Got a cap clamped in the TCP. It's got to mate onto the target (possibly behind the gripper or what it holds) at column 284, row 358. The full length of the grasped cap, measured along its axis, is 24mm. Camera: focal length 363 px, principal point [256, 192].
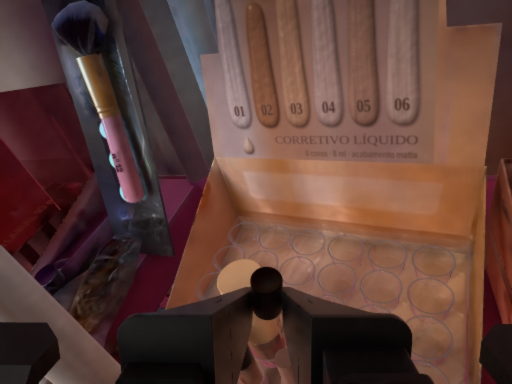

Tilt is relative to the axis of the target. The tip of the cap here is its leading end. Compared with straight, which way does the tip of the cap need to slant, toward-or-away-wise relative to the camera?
Toward the camera

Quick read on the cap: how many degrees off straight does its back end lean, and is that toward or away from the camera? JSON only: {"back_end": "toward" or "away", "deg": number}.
{"back_end": "toward", "deg": 7}

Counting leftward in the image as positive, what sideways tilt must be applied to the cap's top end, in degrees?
10°

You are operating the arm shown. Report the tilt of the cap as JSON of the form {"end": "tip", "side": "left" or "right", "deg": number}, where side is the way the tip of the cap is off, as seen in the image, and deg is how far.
{"end": "tip", "side": "left", "deg": 10}

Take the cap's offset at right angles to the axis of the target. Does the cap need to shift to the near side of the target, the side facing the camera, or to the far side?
near

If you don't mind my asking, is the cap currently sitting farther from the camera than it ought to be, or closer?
farther

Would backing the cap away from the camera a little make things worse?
Yes
